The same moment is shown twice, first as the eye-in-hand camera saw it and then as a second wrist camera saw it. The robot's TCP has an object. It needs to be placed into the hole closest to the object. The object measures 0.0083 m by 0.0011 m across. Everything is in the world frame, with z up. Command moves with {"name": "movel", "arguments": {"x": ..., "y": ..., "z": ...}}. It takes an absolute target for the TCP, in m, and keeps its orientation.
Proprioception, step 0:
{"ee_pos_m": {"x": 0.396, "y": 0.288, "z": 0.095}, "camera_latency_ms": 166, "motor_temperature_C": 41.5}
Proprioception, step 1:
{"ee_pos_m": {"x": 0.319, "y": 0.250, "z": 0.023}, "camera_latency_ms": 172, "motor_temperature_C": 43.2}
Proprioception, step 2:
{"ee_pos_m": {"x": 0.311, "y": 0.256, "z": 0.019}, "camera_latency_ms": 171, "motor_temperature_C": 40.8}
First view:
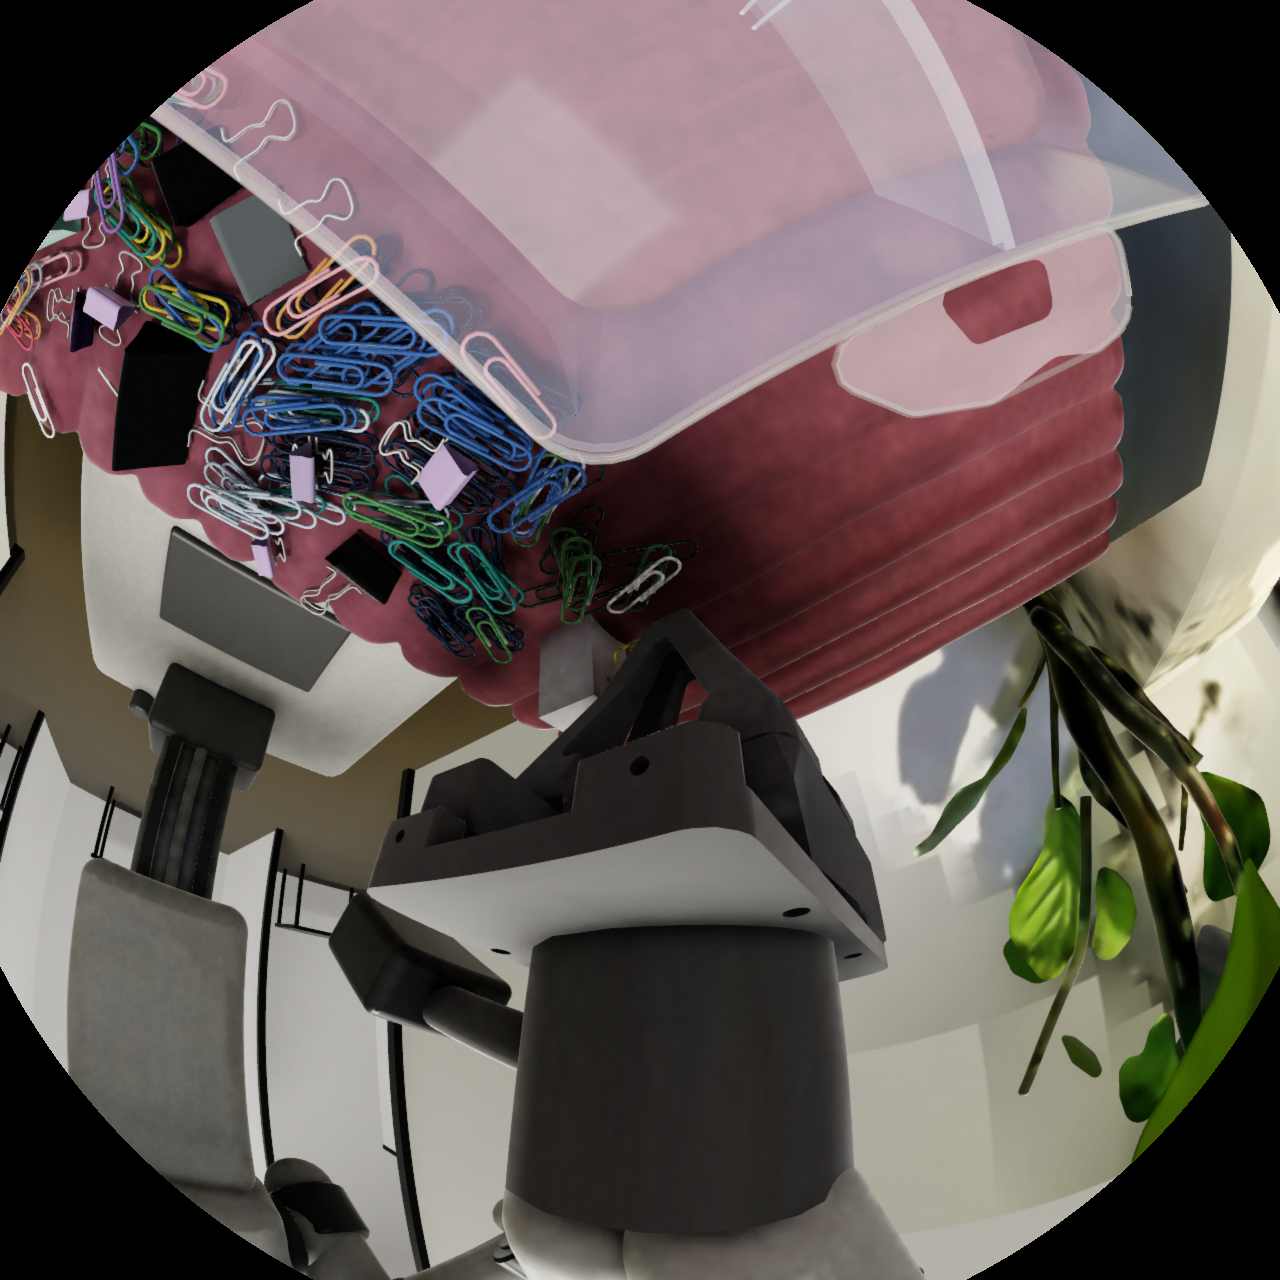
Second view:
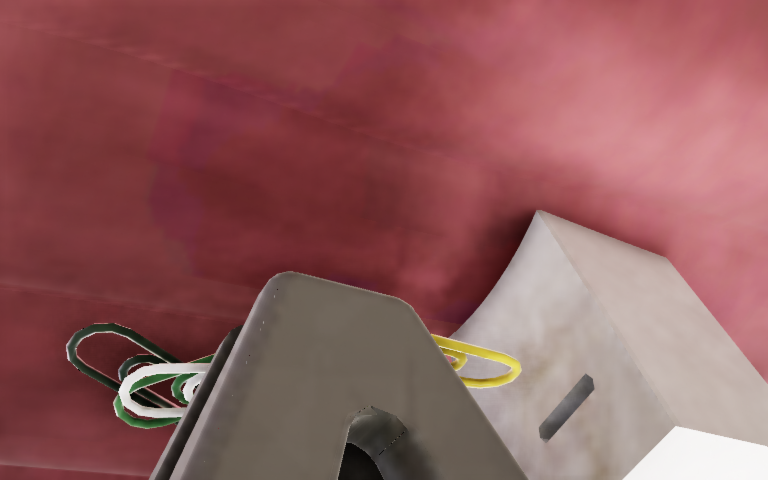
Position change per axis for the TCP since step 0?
{"x": -0.085, "y": -0.032, "z": -0.076}

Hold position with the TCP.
{"name": "movel", "arguments": {"x": 0.311, "y": 0.256, "z": 0.019}}
